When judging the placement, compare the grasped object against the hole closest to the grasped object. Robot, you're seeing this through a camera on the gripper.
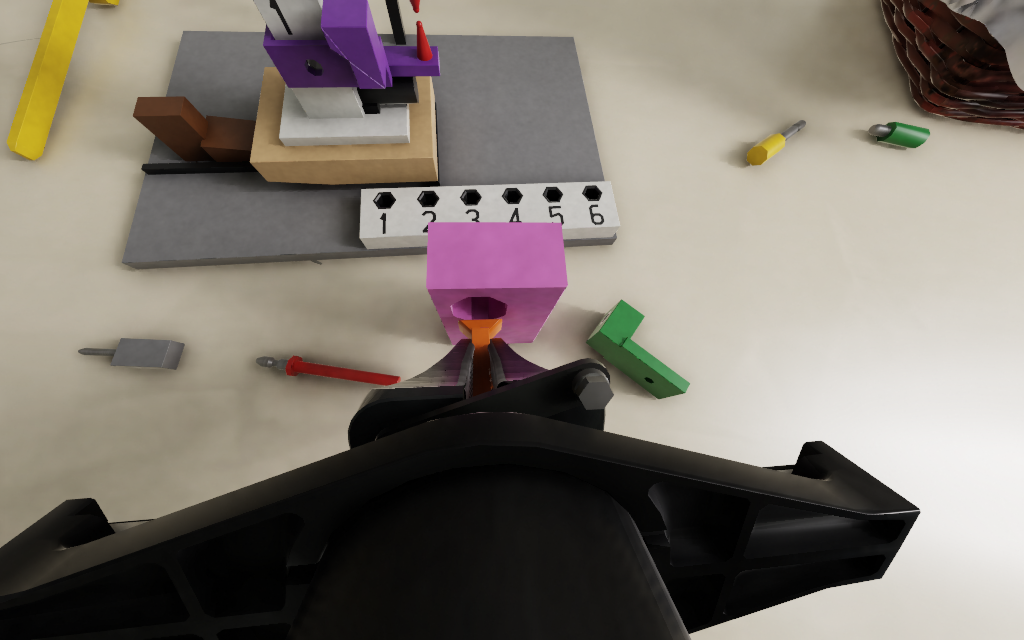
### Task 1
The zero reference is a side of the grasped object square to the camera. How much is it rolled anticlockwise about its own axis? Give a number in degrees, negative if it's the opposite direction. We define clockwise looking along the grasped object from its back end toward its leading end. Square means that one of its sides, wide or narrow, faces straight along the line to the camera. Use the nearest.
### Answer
0

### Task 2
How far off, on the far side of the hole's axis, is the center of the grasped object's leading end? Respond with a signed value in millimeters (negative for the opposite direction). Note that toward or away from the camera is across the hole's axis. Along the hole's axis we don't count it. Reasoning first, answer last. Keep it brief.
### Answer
Leading end at x=480, y=323, hole at x=479, y=310
Gap along the axis ≈ 3.1 mm
Pushed straight in, it lands at x=480, y=316
Its miss has a component of 6.1 px further from the camera
Scale that way ≈ 0.71 px/mm
Offset = 6.1 / 0.71 = 8.6 mm
So: +8.6

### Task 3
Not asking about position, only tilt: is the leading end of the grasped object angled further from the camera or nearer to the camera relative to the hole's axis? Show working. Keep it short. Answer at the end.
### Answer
If it were straight, the grasped object would be seen about 74° from end-on
It's seen about 71° from end-on
Its back end leans 74 - 71 = 3° nearer to the camera, so its leading end points further from the camera
So: Further
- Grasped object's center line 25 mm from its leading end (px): x=482, y=380
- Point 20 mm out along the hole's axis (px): x=480, y=357
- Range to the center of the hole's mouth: 13.7 cm
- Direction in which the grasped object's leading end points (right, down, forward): [-0.06, -0.94, 0.33]
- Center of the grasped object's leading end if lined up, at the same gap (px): x=479, y=317
